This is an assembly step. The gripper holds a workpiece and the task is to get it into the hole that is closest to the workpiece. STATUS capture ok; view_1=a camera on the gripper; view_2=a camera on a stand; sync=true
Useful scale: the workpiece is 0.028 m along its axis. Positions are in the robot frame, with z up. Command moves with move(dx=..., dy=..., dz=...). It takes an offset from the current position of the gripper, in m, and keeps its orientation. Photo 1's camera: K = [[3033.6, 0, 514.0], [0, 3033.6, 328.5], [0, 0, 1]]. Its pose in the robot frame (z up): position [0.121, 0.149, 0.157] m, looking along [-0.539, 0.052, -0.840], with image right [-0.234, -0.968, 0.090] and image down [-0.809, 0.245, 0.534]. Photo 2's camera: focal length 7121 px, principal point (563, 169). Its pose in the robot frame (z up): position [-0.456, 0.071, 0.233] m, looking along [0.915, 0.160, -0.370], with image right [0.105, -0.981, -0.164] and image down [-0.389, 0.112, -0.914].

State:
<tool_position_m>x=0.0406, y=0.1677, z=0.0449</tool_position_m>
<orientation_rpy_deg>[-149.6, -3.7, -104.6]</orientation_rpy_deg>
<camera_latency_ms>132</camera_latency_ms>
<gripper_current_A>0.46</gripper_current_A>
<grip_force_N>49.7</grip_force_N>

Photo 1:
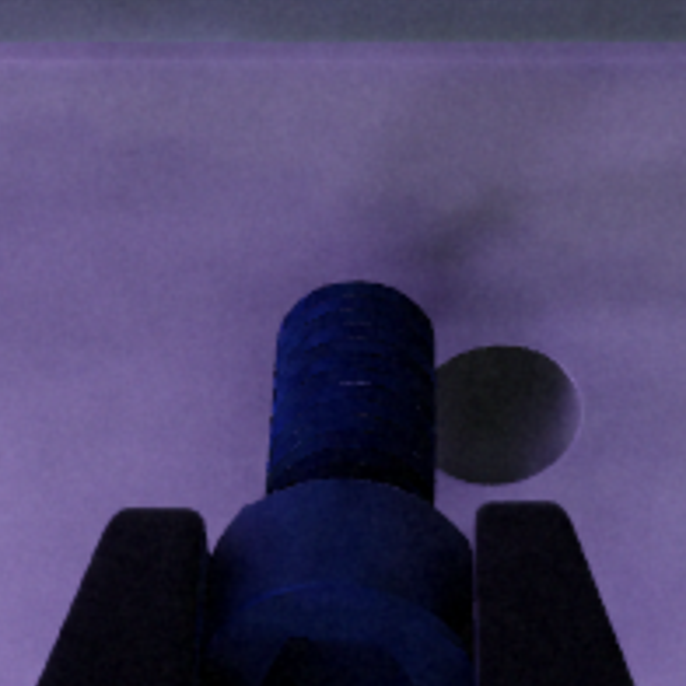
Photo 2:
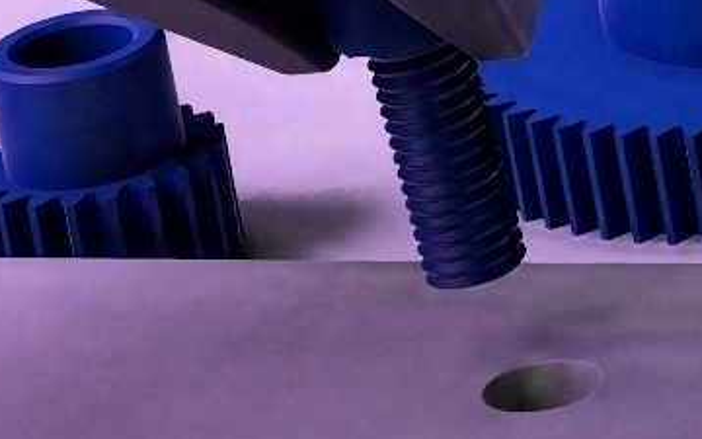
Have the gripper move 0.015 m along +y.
move(dx=0.0000, dy=0.0150, dz=0.0000)
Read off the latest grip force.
49.7 N
